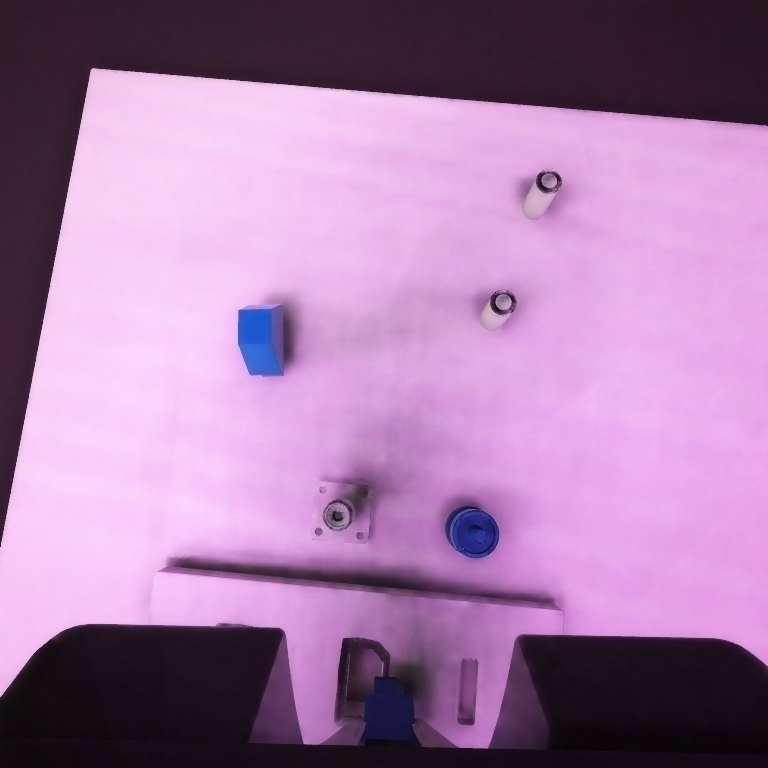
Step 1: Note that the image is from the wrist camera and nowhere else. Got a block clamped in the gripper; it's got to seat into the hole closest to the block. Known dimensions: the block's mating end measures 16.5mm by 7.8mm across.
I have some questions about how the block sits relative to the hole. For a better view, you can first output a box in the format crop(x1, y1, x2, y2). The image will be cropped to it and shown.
crop(320, 558, 530, 768)
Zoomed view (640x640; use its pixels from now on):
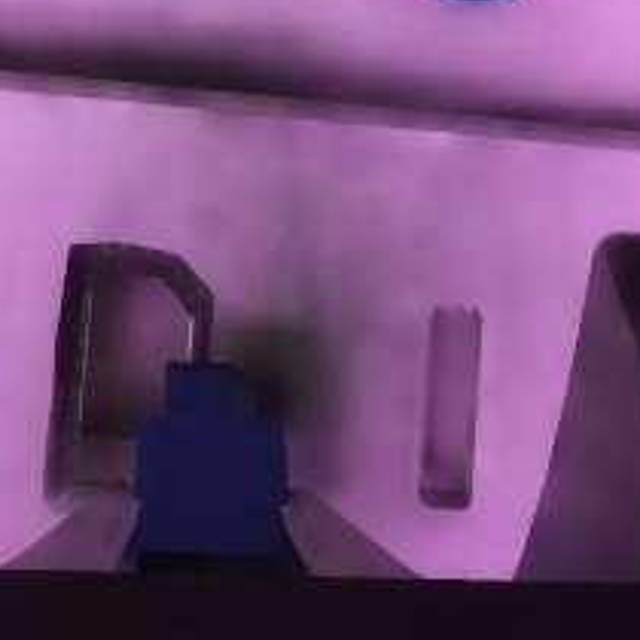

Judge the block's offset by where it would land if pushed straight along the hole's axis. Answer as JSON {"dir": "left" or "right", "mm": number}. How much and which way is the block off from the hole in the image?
{"dir": "right", "mm": 7}

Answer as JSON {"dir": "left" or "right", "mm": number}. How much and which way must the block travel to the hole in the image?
{"dir": "left", "mm": 7}

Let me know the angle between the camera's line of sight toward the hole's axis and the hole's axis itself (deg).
18

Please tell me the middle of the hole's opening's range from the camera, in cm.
18.1 cm

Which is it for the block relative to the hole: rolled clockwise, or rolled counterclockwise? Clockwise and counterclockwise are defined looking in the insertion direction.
counterclockwise

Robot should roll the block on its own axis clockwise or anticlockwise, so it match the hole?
clockwise

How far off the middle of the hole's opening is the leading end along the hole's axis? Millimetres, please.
4 mm

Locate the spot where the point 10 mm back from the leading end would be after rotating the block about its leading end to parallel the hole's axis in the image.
(209, 497)

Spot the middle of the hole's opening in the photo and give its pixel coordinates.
(134, 381)

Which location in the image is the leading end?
(208, 450)

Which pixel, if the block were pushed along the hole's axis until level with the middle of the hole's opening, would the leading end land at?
(208, 433)

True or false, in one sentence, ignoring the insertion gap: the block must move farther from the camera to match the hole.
False, it must not move farther from the camera.

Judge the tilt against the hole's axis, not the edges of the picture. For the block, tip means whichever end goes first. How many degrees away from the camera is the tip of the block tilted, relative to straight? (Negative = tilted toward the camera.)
-15°

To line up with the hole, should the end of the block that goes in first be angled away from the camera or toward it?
away
